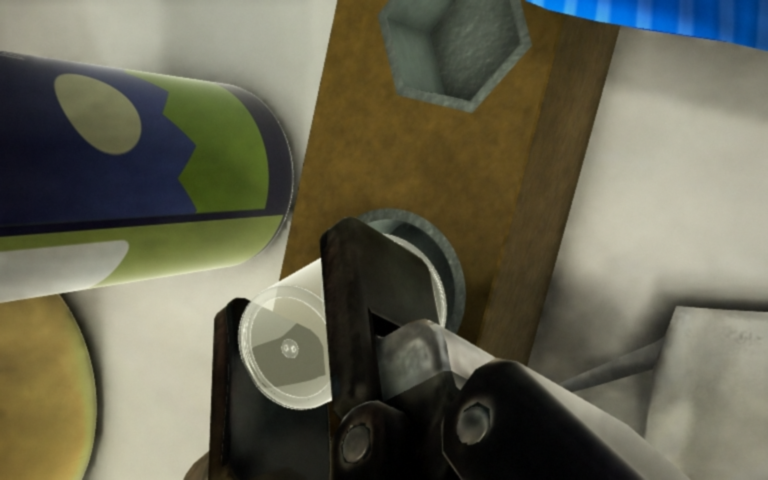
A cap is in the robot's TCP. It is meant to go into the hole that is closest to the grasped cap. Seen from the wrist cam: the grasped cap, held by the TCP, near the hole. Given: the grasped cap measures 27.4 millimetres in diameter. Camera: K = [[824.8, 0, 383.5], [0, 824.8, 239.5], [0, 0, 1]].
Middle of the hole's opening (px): (389, 289)
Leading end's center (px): (382, 301)
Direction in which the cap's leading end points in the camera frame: [0.46, -0.16, 0.87]
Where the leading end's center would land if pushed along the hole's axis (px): (393, 298)
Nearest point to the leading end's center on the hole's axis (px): (378, 292)

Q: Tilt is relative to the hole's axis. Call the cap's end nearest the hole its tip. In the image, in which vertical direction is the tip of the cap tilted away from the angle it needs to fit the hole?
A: Up

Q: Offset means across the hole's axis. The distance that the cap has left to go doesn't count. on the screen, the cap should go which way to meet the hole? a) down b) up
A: b
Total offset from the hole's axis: 2 mm
